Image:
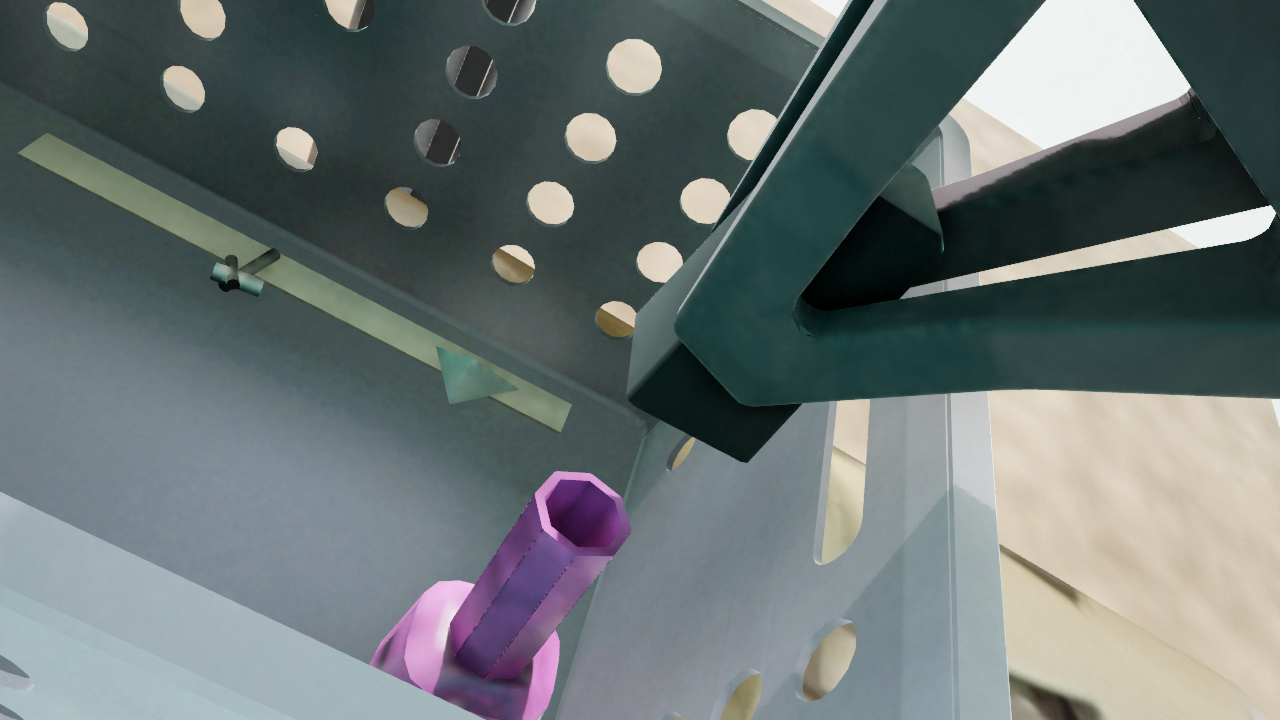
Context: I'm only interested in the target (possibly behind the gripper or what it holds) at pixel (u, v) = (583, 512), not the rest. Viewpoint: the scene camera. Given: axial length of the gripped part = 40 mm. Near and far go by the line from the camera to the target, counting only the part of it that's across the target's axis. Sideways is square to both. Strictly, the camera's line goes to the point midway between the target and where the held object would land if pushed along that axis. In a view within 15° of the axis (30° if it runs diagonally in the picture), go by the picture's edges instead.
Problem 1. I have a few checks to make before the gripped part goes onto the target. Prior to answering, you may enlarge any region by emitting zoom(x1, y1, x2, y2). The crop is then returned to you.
zoom(510, 270, 870, 630)
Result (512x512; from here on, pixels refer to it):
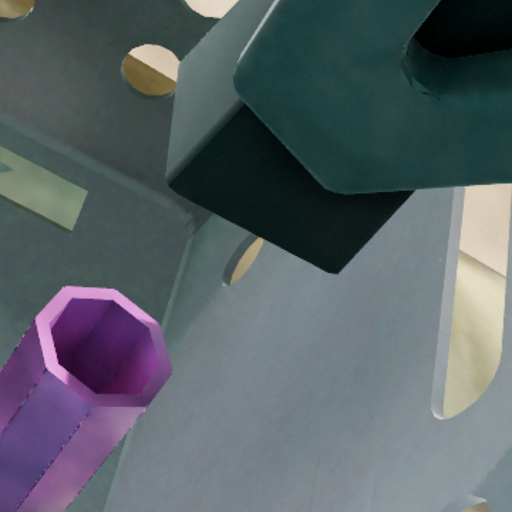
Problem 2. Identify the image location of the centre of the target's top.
(104, 345)
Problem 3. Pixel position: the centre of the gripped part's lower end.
(258, 163)
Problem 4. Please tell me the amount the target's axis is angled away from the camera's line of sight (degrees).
43°
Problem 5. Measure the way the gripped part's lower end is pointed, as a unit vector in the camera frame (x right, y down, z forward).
[-0.54, 0.62, 0.57]
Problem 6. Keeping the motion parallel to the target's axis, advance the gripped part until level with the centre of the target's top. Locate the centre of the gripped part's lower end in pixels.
(160, 295)
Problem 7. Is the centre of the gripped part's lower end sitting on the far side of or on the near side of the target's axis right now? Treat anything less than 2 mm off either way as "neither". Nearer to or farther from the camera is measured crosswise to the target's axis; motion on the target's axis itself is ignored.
Far side
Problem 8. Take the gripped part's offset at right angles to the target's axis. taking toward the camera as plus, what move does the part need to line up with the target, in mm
+10.4 mm
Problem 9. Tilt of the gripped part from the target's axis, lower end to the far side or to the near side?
Near side
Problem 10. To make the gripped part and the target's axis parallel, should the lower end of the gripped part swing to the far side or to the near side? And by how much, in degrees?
Far side, 4°
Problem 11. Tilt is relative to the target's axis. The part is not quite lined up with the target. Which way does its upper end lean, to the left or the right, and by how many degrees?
To the right, 6°
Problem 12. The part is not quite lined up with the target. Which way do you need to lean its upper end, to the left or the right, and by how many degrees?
To the left, 6°
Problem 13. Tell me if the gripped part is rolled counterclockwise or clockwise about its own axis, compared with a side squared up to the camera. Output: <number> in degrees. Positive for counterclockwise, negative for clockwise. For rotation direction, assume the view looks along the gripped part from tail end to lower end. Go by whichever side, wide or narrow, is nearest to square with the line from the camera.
25
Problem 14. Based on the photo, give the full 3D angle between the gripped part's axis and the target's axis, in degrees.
7°
